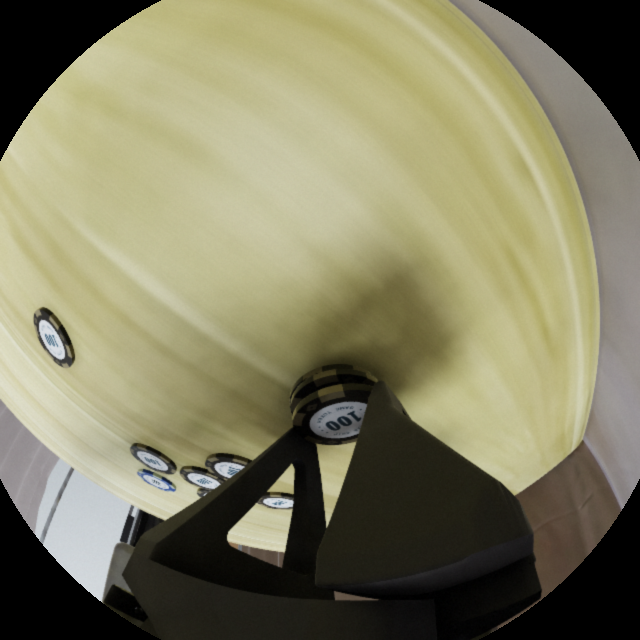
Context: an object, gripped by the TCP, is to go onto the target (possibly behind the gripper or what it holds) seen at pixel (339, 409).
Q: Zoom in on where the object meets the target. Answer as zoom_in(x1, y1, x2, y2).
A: zoom_in(260, 310, 450, 500)
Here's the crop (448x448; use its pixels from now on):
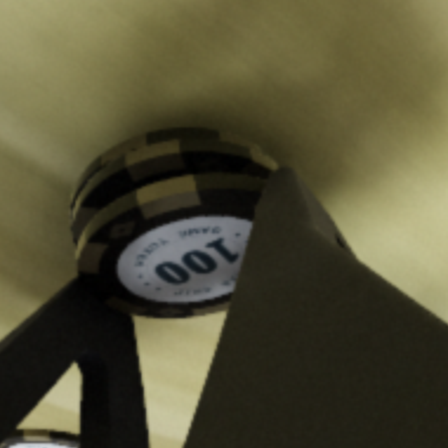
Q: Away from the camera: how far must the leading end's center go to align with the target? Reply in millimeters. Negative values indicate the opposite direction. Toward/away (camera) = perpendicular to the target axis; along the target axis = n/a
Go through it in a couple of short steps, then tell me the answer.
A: Leading end at [193, 249], target at [186, 235]
Gap along the axis ≈ 3.0 mm
Pushed straight on, it lands at [191, 236]
Its miss has a component of 1.6 px away from the camera
Scale that way ≈ 3.54 px/mm
Offset = 1.6 / 3.54 = 0.5 mm
Answer: -0.5
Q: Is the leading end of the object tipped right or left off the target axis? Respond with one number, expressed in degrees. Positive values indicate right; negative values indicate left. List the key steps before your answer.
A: Leading end at [193, 249]
10 mm back along its center line: [202, 297]
If it were straight, that would be at [199, 295]
The difference has a component of 2.2 px right
At about 6.18 px/mm, that's 2.2 / 6.18 = 0.4 mm
Its back end leans asin(0.4 / 10) = 2° that way, so its leading end points left
Answer: -2
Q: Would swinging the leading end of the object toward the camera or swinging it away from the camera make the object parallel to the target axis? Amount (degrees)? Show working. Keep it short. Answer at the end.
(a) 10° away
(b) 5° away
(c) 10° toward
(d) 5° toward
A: Leading end at [193, 249]
10 mm back along its center line: [202, 297]
If it were straight, that would be at [199, 295]
The difference has a component of 2.6 px away from the camera
At about 3.29 px/mm, that's 2.6 / 3.29 = 0.8 mm
Its back end leans asin(0.8 / 10) = 5° that way, so its leading end points toward the camera
Answer: b
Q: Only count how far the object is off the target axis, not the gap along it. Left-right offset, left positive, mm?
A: -0.9 mm
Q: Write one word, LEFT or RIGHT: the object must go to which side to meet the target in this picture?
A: LEFT
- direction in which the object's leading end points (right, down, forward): [-0.09, -0.54, 0.83]
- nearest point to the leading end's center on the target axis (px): [188, 248]
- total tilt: 5°
